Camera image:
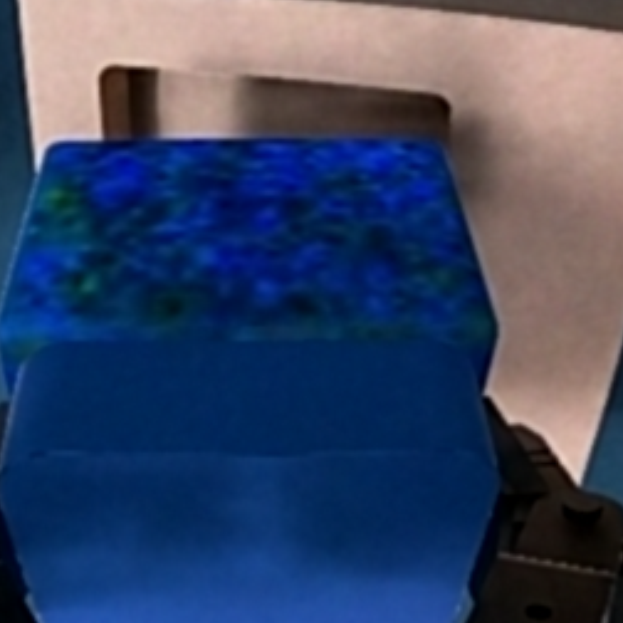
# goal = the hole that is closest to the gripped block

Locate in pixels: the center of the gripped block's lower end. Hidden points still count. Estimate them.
[244, 292]
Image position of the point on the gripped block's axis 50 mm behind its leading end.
[247, 527]
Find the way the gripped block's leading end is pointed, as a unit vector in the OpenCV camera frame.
[-0.01, -0.63, 0.77]
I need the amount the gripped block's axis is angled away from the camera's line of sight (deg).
41°
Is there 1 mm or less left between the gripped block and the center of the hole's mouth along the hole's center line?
No
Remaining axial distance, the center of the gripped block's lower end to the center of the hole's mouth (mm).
20 mm
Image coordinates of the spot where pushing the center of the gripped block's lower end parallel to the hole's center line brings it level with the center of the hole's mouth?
[267, 235]
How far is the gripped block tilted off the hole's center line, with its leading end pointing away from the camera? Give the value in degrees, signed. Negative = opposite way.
-2
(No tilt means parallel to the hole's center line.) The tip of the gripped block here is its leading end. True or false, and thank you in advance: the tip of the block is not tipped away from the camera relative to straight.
True
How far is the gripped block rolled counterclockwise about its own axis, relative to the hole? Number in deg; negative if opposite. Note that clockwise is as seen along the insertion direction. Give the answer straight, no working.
-1
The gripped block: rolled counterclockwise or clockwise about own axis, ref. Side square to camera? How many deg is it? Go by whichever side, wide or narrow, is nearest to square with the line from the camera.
Clockwise, 1°
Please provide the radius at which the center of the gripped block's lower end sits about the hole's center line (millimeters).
0 mm
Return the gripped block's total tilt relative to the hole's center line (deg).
15°
